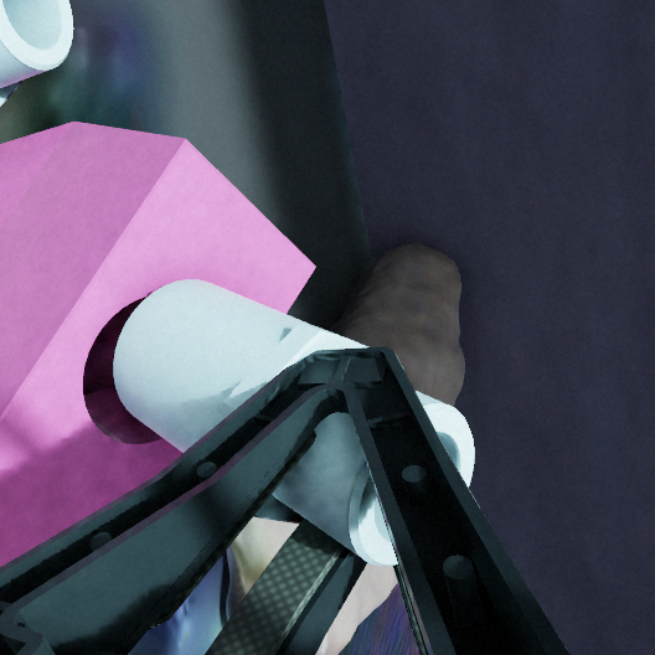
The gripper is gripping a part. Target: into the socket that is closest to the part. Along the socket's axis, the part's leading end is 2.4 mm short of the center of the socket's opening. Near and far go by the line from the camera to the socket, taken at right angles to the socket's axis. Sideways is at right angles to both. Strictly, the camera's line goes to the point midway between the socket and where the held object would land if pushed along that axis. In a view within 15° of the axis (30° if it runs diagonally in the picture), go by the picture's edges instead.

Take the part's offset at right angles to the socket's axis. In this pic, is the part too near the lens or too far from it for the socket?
Too far
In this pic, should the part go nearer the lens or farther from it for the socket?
Nearer
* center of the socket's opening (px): (153, 370)
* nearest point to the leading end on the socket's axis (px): (159, 374)
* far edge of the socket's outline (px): (204, 399)
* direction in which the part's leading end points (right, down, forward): [-0.52, -0.28, 0.81]
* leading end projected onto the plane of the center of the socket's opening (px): (172, 350)
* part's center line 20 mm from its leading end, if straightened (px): (240, 386)
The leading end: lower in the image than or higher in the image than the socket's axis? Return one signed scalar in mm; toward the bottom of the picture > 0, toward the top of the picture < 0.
-5.6
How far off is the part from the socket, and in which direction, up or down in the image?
5.6 mm up
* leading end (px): (179, 353)
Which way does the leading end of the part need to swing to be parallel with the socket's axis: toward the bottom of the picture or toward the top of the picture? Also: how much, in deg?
1° down
